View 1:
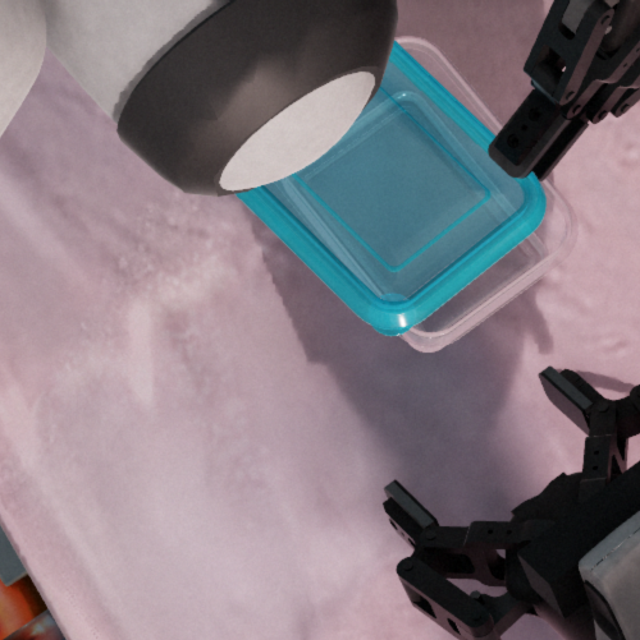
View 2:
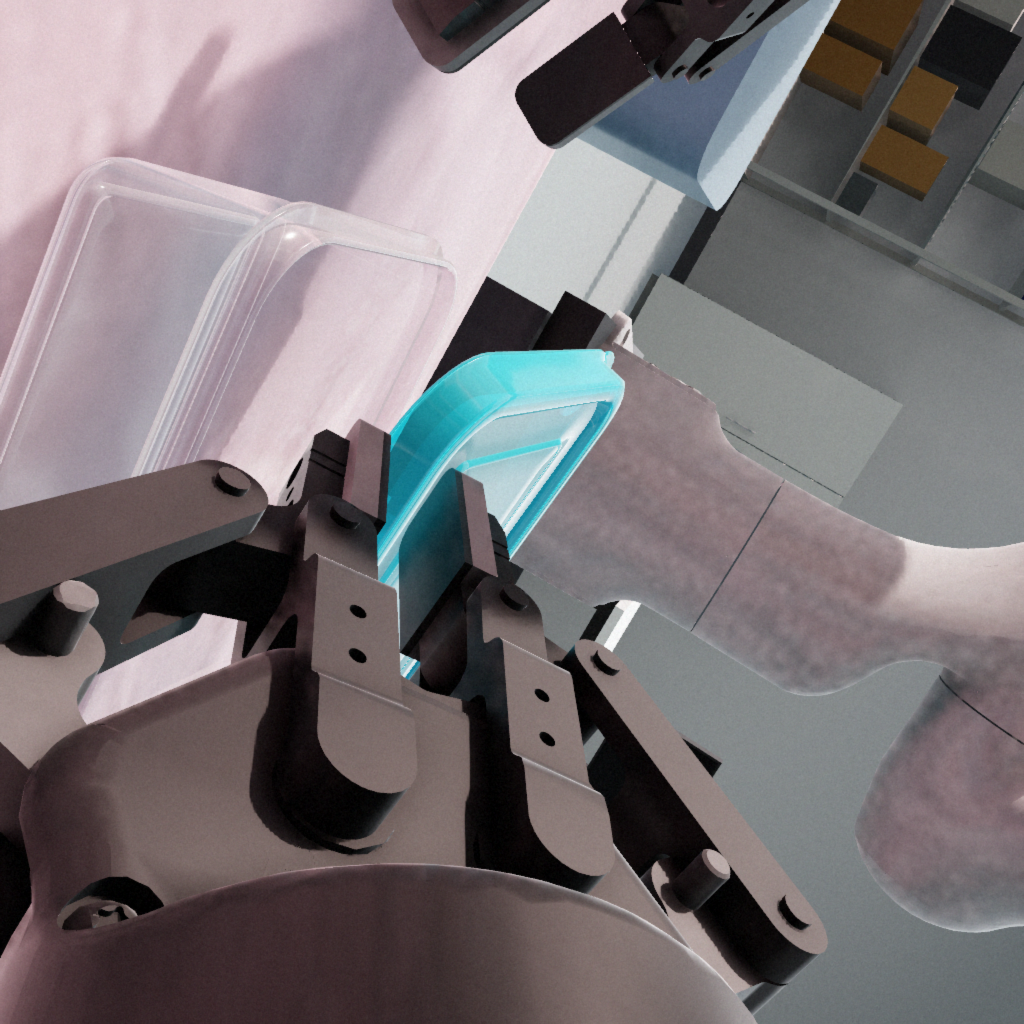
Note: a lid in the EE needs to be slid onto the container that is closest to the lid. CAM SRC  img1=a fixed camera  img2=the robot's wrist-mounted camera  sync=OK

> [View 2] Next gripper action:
Swing the lid's rear end 9° toward the top of the picture, pivoting on its leading end. Roll it 4° clockwise, as seen from its rear end. Shift the lid 23 mm nearer to the camera. Then guide it straight on.
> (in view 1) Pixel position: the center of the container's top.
(419, 184)
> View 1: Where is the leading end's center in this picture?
(373, 174)
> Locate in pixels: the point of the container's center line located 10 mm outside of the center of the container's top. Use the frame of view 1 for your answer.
(420, 177)
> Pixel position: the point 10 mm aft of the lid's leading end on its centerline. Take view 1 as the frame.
(373, 163)
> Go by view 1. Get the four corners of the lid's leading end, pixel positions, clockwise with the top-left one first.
(182, 141), (357, 8), (565, 206), (389, 347)
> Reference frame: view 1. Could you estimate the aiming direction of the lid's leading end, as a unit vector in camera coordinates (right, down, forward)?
[-0.01, 0.45, 0.89]
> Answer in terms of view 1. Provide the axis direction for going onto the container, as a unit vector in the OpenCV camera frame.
[-0.03, 0.29, 0.96]
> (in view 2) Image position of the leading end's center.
(395, 577)
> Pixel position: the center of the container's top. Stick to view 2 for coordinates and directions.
(283, 501)
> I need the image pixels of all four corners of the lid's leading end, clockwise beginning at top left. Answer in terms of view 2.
(439, 353), (623, 348), (370, 703), (125, 849)
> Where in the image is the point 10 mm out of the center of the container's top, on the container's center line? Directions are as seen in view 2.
(316, 522)
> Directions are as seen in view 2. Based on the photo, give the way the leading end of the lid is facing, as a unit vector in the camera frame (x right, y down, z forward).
[-0.74, -0.64, 0.23]
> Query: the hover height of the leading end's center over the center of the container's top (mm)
28 mm
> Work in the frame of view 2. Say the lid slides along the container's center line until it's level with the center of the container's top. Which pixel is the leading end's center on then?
(308, 522)
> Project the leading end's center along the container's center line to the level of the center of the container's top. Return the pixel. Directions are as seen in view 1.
(372, 194)
